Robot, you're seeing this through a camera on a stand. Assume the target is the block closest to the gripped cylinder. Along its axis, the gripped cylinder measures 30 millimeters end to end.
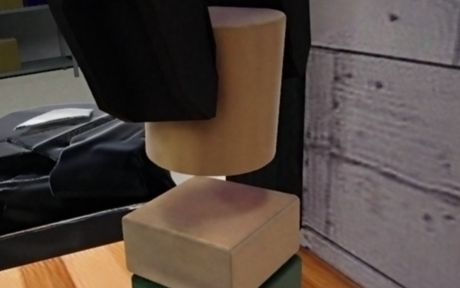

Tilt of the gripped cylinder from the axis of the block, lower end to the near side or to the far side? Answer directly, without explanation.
Far side
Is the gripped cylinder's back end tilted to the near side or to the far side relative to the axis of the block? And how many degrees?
Near side, 2°
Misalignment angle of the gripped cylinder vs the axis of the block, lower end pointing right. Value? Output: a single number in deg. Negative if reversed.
-3
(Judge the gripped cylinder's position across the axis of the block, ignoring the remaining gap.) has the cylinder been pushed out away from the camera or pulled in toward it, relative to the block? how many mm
pushed out away from the camera, 5.4 mm
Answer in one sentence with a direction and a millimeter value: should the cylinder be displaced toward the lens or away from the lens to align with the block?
It should be displaced 5.4 mm toward the lens.
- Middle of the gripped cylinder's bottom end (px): [209, 151]
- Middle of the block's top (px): [210, 205]
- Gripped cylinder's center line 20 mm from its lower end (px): [211, 64]
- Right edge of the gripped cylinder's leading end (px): [274, 151]
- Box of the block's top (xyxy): [118, 172, 301, 250]
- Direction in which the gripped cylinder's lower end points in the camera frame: [0.05, 0.91, 0.42]
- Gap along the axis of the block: 11.1 mm
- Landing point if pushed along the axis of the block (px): [211, 195]
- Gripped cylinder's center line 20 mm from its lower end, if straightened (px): [205, 63]
